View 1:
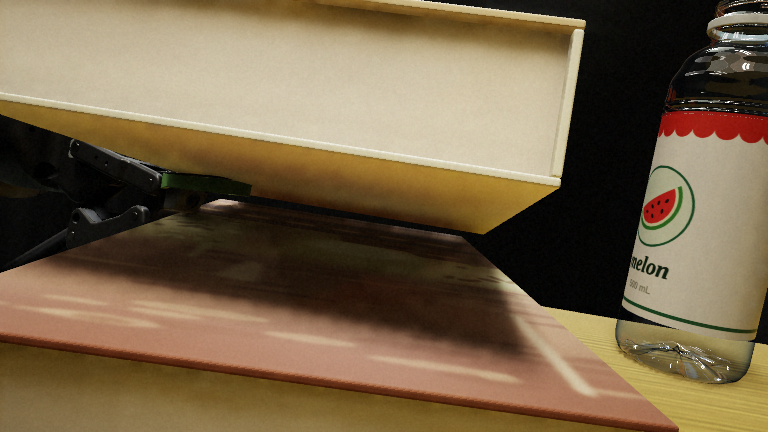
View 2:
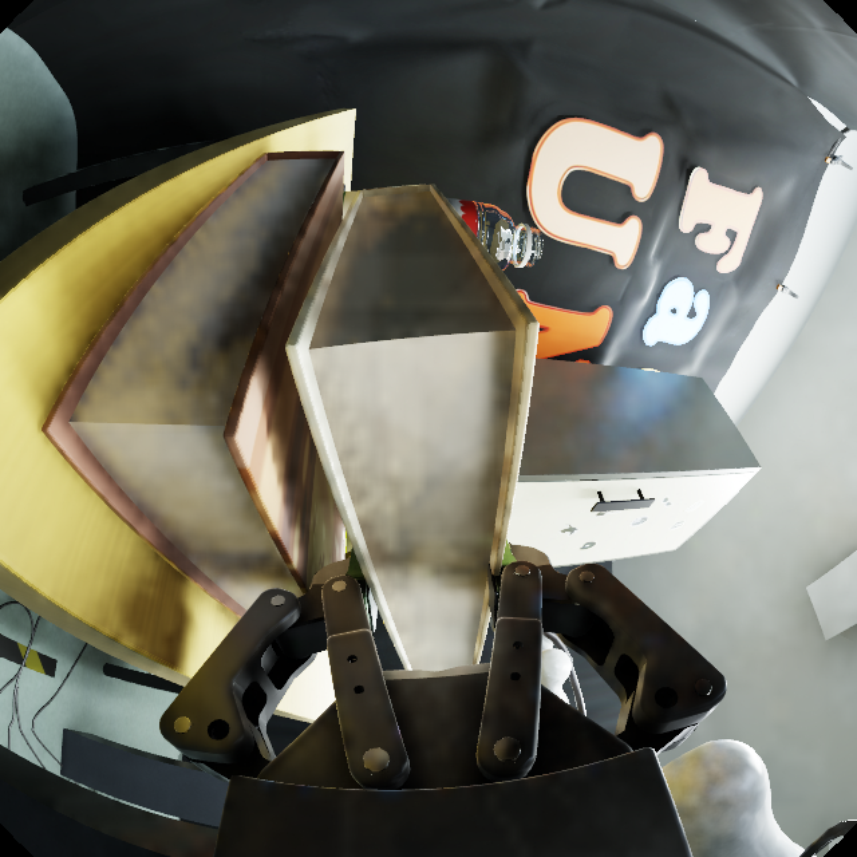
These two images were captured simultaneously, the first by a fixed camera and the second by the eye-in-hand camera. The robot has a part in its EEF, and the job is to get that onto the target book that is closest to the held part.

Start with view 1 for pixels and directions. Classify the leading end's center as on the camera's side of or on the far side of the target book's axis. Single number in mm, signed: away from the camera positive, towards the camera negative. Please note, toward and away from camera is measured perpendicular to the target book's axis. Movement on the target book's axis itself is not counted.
9.2

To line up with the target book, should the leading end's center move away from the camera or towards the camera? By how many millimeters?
9.2 mm towards

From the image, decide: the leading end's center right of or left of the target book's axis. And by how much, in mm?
8.0 mm left

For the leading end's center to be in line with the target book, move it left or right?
right

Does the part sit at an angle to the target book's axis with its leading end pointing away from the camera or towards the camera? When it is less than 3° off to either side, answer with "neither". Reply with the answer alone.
towards

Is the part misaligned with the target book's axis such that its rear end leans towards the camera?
no

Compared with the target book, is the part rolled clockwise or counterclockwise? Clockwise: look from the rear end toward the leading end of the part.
clockwise

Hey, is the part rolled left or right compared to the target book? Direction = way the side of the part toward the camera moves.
left
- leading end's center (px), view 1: (322,192)
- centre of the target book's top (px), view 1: (331,253)
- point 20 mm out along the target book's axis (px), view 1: (337,210)
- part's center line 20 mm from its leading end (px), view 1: (330,150)
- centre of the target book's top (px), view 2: (332,462)
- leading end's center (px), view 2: (381,468)
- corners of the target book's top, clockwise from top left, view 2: (345,149), (347,466), (344,655), (234,437)
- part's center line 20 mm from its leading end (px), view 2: (421,464)
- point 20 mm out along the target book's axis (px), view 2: (369,463)
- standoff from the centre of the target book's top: 26.0 mm
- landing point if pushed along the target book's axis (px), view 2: (330,466)
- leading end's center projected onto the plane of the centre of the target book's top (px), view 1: (314,247)
